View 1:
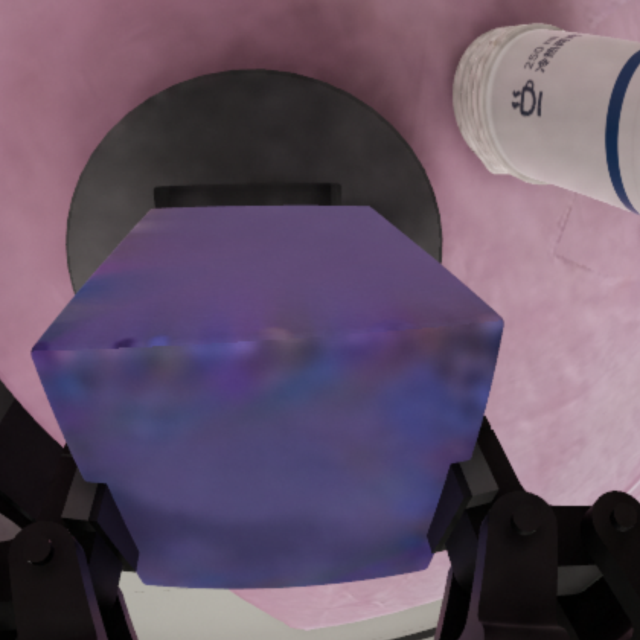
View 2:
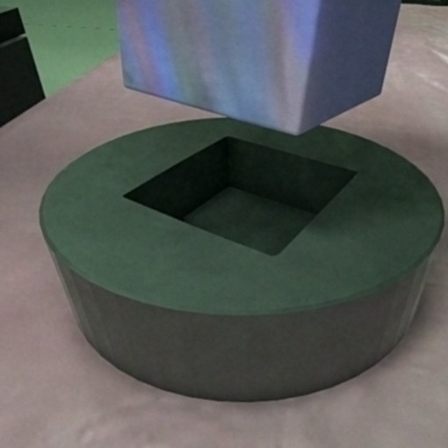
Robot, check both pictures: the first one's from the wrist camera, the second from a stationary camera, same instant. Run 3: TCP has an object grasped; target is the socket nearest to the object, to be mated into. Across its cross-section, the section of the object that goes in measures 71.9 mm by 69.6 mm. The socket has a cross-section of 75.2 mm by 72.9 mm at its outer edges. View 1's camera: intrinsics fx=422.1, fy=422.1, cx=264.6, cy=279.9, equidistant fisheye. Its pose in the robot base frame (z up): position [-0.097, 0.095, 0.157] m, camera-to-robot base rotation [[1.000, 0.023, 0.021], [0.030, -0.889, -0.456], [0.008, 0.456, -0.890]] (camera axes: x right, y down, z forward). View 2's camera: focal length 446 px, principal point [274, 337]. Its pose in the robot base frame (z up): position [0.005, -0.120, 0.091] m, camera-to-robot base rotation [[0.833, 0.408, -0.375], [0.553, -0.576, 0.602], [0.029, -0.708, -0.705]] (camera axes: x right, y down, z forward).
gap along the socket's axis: 35 mm
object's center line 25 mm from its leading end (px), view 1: [267, 355]
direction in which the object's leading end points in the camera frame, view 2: [-0.09, 0.76, 0.65]
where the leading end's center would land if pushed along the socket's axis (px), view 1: [265, 268]
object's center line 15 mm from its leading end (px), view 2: [264, 42]
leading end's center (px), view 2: [261, 92]
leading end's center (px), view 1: [266, 314]
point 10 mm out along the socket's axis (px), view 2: [246, 160]
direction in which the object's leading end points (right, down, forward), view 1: [-0.02, -0.37, 0.93]
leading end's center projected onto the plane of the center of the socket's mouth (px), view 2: [260, 184]
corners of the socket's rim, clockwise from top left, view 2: [113, 196], [227, 135], [364, 173], [274, 257]
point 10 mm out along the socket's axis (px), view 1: [252, 287]
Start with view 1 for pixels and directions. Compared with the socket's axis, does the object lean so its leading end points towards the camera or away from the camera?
away
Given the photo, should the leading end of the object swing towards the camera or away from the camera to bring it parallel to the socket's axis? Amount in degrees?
5° towards
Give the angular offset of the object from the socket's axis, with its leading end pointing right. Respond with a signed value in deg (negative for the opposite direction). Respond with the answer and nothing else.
0
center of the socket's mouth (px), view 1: [252, 275]
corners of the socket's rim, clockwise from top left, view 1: [153, 186], [348, 183], [335, 349], [174, 351]
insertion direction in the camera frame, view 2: [-0.03, 0.71, 0.71]
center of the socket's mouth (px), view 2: [246, 184]
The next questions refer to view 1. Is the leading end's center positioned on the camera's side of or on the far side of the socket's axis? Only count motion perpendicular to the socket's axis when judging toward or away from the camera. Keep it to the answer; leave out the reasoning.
camera's side
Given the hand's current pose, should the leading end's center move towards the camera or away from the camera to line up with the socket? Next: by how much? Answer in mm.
3 mm away
